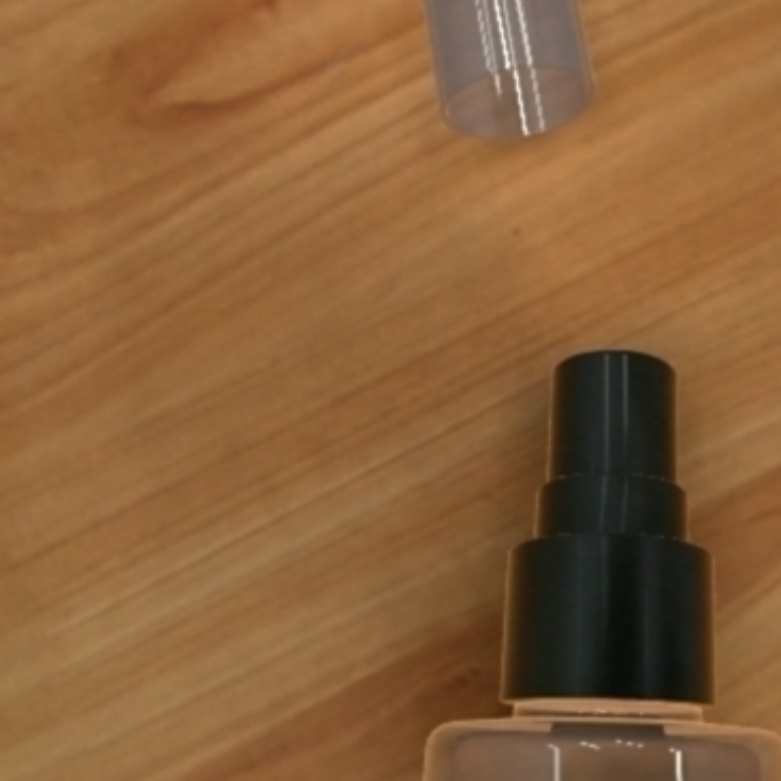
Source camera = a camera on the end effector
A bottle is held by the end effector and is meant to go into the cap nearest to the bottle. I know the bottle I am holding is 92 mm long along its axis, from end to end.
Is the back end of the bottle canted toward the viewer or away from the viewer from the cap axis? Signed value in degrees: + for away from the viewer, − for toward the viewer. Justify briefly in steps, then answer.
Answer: If it were straight, the bottle would be seen about 80° from end-on
It's seen about 68° from end-on
Its back end leans 80 - 68 = 12° toward the viewer, so its leading end points away from the viewer
Final answer: -12
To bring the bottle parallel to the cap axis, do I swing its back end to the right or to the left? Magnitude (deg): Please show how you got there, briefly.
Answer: Leading end at (614, 371)
30 mm back along its center line: (609, 632)
If it were straight, that would be at (661, 629)
The difference has a component of 51.8 px to the left
At about 9.11 px/mm, that's 51.8 / 9.11 = 5.7 mm
Its back end leans asin(5.7 / 30) = 11° that way, so its leading end points to the right
Final answer: 11° right
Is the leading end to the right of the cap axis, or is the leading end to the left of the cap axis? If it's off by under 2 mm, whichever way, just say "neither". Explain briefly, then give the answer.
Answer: Leading end at (614, 371), cap at (518, 105)
Gap along the axis ≈ 34.9 mm
Pushed straight in, it lands at (563, 90)
Its miss has a component of 46.9 px to the right
Scale that way ≈ 8.23 px/mm
Offset = 46.9 / 8.23 = 5.7 mm
Final answer: right
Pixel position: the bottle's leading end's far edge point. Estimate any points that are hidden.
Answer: (614, 393)
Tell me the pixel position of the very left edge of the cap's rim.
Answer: (446, 118)
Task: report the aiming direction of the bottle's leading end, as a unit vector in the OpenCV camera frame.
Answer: [0.02, -0.94, 0.33]
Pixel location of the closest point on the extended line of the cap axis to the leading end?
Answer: (567, 382)
